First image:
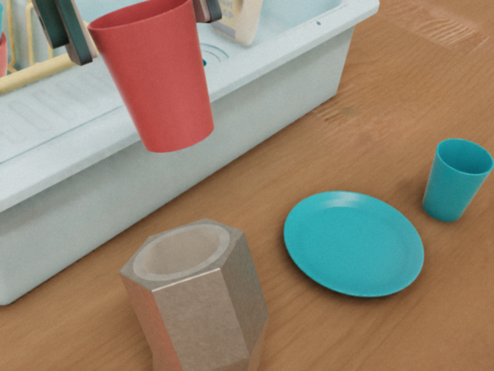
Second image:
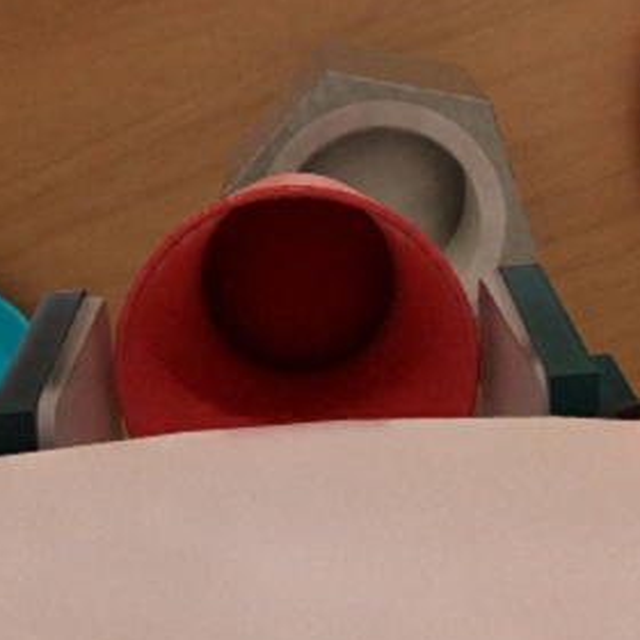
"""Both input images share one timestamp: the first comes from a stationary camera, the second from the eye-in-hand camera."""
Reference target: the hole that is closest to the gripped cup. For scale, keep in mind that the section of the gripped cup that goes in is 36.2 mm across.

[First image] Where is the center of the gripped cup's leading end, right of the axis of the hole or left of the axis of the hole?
Right
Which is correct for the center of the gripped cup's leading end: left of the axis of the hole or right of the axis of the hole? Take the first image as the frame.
Right
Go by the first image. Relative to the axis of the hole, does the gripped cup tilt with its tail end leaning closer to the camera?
Yes
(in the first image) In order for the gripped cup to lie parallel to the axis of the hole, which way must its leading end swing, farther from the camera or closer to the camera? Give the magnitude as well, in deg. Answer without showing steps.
5° closer
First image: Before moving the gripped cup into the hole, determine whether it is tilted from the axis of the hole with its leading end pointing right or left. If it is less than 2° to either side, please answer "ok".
ok
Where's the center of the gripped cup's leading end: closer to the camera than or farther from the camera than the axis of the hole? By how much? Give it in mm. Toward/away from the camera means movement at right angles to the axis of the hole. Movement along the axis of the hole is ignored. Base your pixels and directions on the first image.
3.9 mm closer
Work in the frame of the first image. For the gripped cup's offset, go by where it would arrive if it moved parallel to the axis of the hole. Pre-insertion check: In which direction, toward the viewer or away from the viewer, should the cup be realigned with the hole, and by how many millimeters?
Away from the viewer, 3.9 mm
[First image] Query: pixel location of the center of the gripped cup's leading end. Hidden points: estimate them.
[179, 135]
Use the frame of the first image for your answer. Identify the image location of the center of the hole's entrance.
[181, 250]
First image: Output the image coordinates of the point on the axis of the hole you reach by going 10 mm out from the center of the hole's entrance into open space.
[174, 232]
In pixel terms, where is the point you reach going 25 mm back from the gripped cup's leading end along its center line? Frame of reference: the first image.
[161, 80]
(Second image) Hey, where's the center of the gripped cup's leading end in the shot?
[297, 276]
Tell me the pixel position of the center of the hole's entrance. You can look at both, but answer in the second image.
[380, 225]
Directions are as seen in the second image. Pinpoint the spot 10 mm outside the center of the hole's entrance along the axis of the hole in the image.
[382, 239]
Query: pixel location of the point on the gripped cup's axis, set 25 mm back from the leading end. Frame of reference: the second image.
[297, 313]
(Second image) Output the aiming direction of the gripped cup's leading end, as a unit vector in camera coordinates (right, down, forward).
[0.02, -0.24, 0.97]
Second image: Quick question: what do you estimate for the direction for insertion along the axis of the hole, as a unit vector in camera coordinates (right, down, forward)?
[0.02, -0.32, 0.95]
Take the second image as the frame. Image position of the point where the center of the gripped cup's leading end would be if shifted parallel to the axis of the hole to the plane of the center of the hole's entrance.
[299, 195]
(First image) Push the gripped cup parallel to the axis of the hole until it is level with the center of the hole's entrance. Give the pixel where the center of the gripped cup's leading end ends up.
[214, 242]
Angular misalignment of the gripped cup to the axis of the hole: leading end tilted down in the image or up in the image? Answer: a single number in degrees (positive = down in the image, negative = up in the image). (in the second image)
+5
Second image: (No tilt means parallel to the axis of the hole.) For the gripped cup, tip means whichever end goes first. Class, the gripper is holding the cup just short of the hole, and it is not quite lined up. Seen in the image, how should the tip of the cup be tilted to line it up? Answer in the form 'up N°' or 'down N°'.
up 5°
